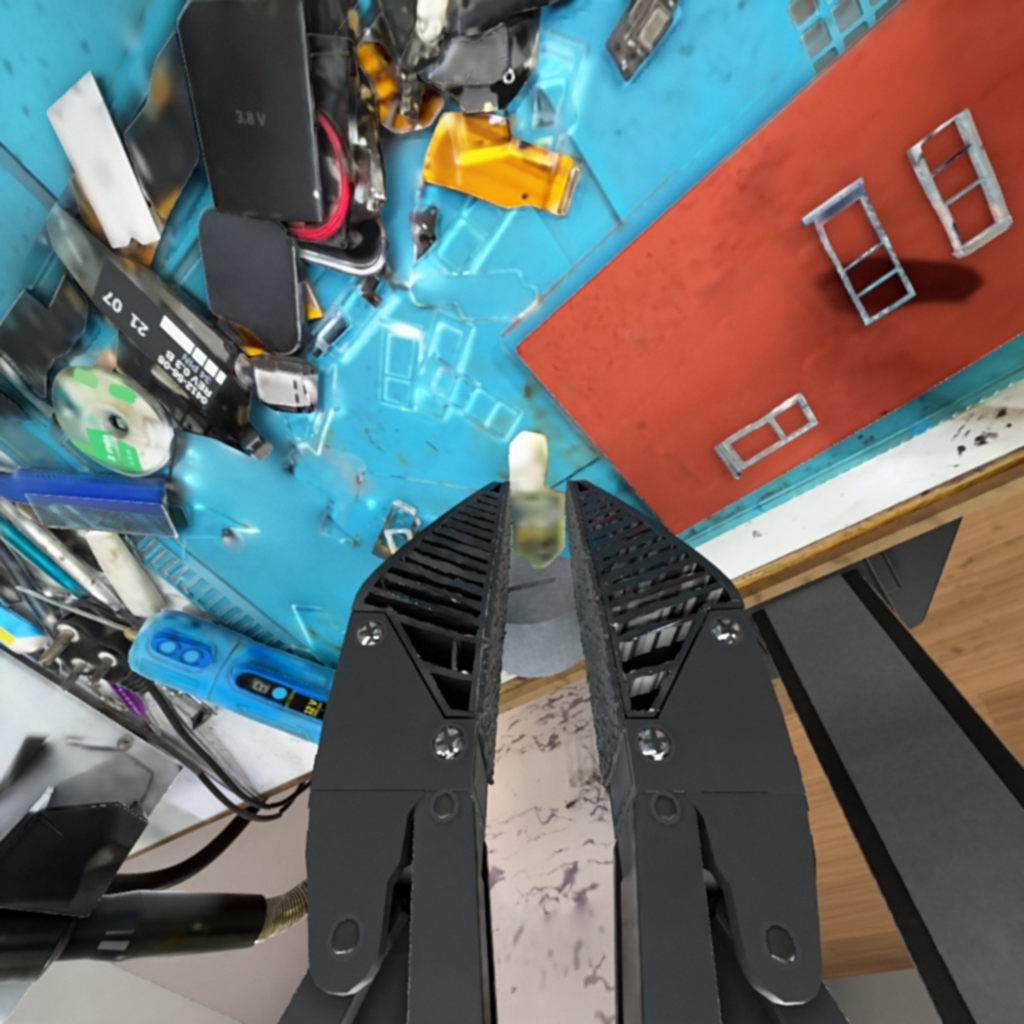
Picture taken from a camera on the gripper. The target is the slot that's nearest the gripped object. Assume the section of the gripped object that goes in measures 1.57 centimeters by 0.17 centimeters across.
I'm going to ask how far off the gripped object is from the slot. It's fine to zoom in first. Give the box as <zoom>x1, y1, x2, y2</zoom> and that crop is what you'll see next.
<zoom>450, 330, 740, 620</zoom>
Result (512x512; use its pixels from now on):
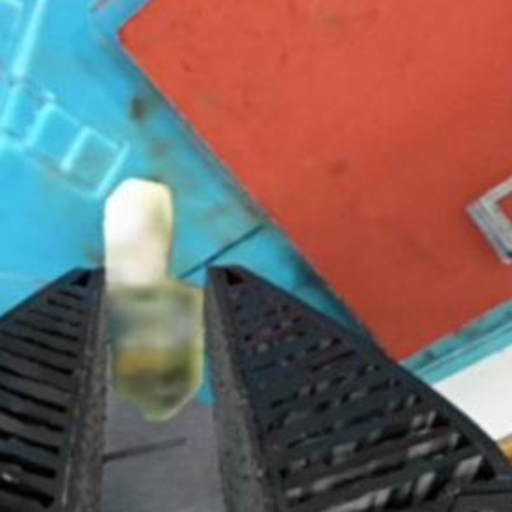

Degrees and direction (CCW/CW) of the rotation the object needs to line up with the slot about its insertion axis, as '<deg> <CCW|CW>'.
8 CCW

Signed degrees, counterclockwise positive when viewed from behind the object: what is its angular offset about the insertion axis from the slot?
-8

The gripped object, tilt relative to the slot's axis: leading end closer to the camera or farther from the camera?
farther

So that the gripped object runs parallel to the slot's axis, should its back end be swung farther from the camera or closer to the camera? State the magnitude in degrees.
farther, 7°

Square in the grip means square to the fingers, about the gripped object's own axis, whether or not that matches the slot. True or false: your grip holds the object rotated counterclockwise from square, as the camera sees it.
True

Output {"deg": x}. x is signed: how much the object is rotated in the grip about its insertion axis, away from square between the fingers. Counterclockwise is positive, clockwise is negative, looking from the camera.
{"deg": 3}

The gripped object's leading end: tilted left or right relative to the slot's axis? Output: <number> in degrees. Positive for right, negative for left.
1
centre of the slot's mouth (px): (140, 450)
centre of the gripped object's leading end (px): (161, 419)
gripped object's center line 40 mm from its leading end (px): (129, 213)
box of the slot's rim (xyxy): [95, 437, 186, 463]
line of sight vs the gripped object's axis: 48°
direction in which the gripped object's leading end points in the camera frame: [0.15, 0.80, 0.58]
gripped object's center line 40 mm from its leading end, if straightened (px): (129, 200)
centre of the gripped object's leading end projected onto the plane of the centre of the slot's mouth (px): (166, 447)
